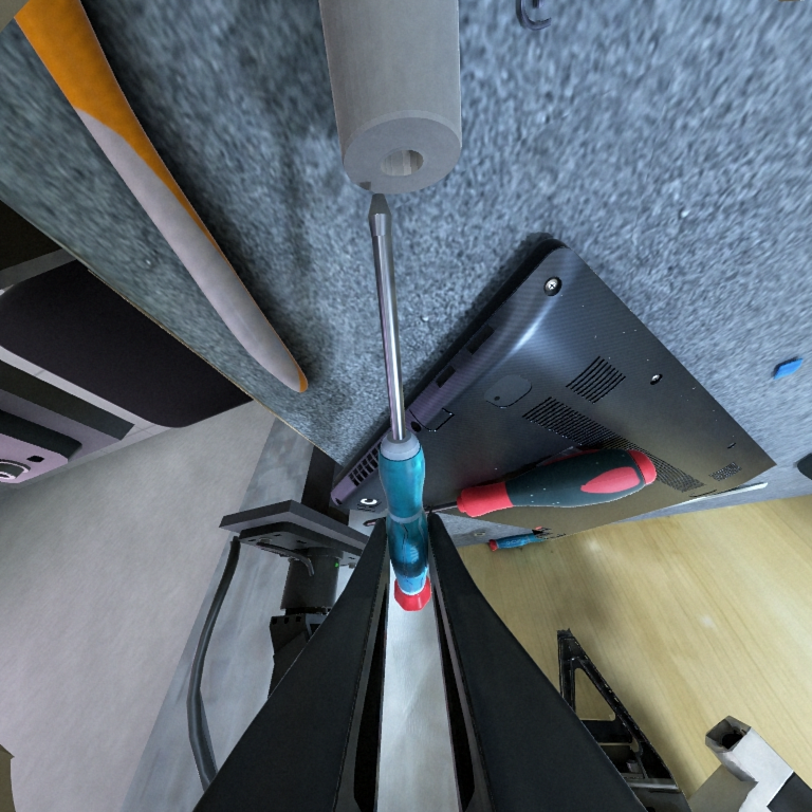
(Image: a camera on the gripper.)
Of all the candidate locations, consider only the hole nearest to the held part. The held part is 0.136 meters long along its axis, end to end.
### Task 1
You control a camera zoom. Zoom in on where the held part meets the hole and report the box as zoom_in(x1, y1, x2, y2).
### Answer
zoom_in(230, 110, 520, 400)
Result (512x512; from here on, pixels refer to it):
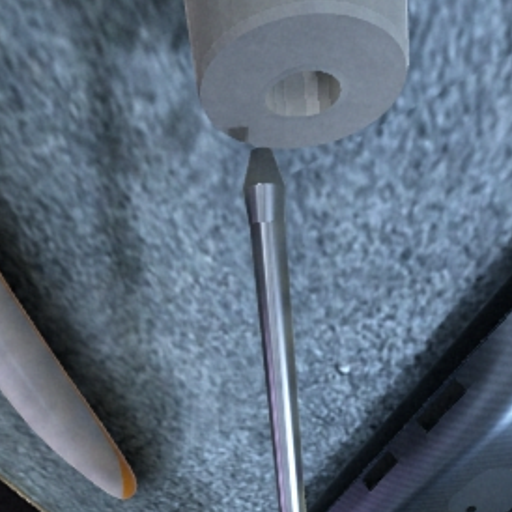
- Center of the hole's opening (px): [303, 95]
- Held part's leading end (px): [260, 149]
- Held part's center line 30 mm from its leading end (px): [290, 445]
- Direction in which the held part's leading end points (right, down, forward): [-0.07, -0.87, -0.49]
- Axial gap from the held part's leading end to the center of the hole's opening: 2.9 mm
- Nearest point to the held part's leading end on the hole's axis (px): [306, 135]
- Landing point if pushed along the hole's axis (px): [256, 112]
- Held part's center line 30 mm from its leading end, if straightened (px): [295, 456]
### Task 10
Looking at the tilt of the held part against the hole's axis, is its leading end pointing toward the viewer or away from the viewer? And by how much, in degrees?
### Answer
Toward, 11°
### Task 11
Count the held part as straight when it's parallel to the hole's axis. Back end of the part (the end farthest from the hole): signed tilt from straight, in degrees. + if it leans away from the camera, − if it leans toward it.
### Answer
11°
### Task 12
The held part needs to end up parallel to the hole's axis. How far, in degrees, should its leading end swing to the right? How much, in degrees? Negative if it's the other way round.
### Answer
-1
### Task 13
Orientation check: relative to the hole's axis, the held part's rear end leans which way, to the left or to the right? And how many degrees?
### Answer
Left, 1°
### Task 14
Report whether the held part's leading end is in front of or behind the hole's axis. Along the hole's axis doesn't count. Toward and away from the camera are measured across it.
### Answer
Behind
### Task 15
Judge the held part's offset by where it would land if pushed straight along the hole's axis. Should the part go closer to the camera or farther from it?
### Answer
Closer
